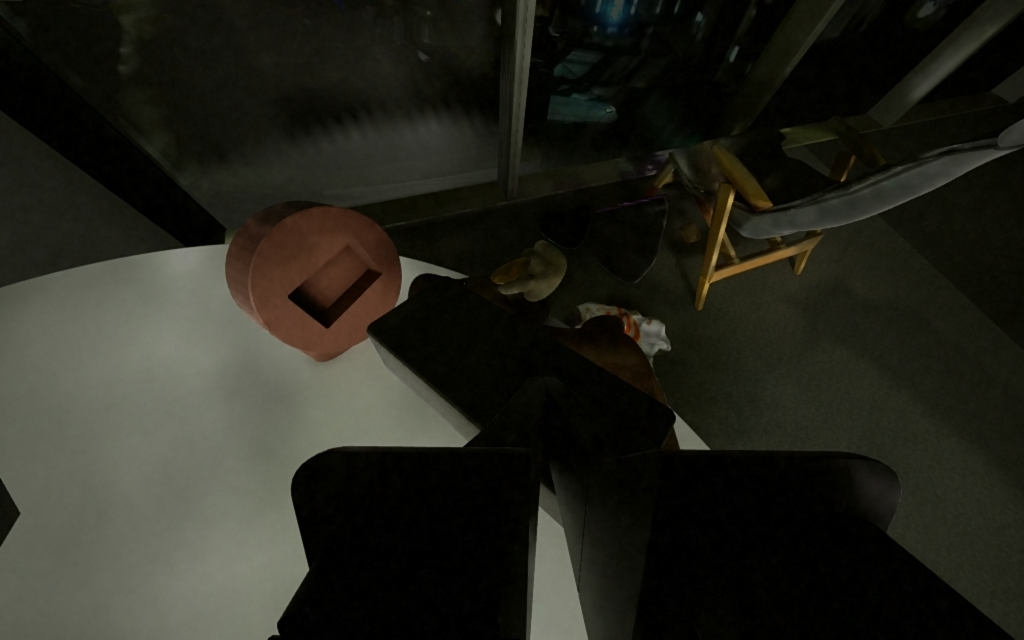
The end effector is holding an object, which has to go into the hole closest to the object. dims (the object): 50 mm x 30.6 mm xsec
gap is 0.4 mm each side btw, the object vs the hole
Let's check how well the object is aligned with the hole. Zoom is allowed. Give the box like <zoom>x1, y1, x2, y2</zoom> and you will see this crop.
<zoom>210, 160, 630, 580</zoom>
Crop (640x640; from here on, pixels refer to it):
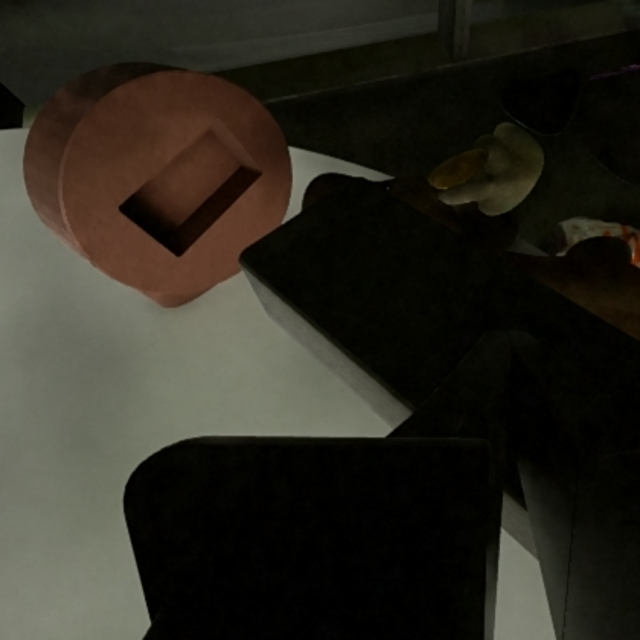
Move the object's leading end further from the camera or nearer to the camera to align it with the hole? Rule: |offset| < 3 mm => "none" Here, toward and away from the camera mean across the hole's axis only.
Nearer
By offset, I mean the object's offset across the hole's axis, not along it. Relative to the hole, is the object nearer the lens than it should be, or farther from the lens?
Farther
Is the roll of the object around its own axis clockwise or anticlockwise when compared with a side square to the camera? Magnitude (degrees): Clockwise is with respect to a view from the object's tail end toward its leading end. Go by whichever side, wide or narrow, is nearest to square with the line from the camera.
Clockwise, 23°
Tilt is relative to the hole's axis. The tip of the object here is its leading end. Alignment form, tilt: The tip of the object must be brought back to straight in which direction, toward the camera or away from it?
The tip must be brought back 5° away from the camera.
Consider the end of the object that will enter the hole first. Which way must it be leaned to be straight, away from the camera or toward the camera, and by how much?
Away from the camera, 5°
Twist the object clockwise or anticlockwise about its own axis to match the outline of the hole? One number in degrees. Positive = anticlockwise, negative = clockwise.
+12
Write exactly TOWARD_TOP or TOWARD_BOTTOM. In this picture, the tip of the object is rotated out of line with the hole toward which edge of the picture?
TOWARD_TOP
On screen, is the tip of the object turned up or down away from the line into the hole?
up
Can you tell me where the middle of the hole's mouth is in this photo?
(198,188)
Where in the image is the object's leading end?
(311,242)
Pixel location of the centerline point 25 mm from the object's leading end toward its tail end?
(360,278)
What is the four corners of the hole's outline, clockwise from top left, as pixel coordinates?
(116,208), (218,117), (264,172), (178,258)
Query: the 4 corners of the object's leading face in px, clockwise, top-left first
(234,252), (355,173), (368,234), (267,311)
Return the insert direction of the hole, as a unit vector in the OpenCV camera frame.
[-0.82, -0.29, 0.50]
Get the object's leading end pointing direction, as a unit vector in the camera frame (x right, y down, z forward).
[-0.77, -0.47, 0.44]
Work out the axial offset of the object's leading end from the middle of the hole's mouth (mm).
65 mm
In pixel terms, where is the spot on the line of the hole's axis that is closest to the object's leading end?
(302,232)
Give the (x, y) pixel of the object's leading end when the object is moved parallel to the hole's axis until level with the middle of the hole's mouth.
(208,197)
